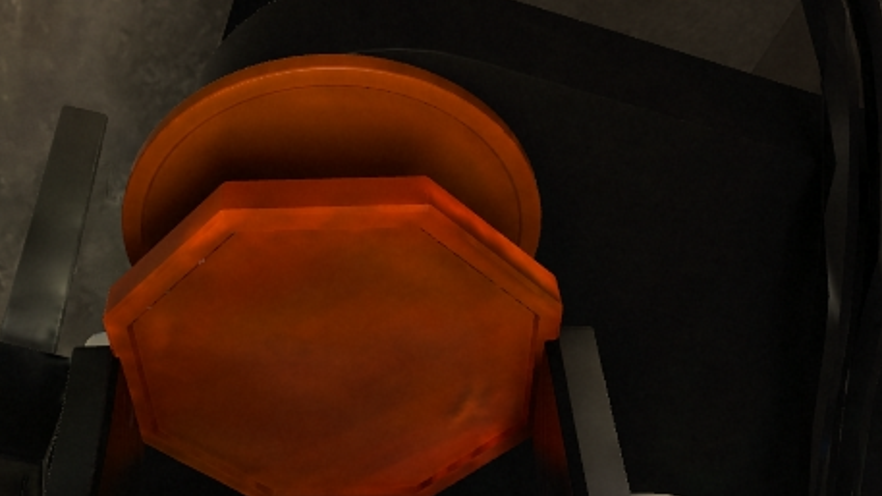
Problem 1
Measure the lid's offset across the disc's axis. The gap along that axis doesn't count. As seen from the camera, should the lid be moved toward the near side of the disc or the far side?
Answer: near
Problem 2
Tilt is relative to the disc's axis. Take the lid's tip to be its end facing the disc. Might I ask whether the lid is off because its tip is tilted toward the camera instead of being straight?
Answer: No
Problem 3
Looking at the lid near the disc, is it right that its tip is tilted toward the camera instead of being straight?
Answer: No
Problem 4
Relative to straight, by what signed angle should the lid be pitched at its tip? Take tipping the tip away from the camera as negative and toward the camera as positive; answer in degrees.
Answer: +3°
